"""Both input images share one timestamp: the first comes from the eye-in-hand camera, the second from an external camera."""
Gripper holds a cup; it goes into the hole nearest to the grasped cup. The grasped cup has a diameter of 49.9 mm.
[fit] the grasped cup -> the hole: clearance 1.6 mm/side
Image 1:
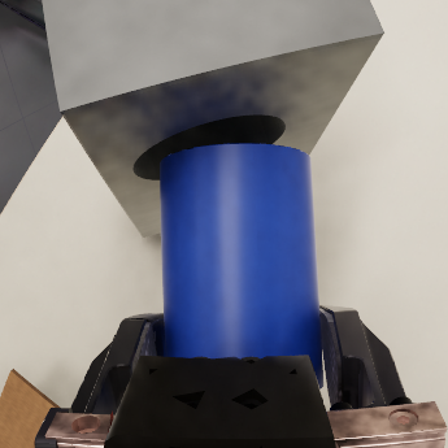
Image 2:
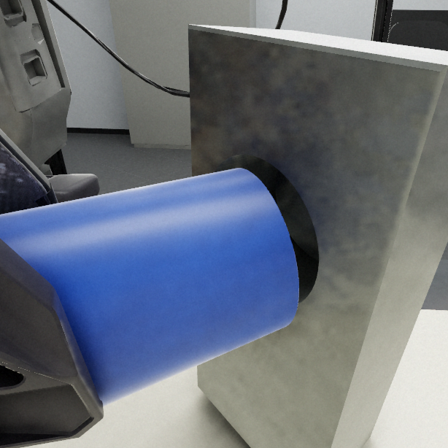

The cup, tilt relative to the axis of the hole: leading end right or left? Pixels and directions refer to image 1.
Right
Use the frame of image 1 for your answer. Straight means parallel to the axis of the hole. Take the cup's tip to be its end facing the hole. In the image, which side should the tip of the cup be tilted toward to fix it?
Left
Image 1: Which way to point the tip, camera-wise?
Away from the camera.
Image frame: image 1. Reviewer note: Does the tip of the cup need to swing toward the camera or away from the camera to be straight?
The tip needs to swing 1.9° away from the camera.
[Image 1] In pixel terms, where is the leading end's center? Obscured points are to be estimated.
(235, 162)
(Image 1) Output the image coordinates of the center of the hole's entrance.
(210, 150)
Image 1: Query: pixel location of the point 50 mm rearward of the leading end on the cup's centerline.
(241, 315)
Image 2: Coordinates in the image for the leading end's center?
(254, 248)
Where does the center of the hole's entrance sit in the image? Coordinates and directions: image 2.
(255, 234)
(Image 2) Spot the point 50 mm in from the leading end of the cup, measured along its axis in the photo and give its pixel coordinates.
(74, 304)
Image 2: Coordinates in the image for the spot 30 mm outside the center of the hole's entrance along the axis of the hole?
(176, 269)
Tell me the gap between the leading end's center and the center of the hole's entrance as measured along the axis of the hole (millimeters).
6.8 mm
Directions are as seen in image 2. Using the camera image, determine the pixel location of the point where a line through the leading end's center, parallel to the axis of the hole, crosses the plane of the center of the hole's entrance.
(269, 240)
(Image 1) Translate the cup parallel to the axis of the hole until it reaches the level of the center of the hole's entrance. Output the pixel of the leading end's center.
(229, 144)
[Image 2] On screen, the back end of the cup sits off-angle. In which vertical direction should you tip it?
Down
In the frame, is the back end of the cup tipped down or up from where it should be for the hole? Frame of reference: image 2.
up
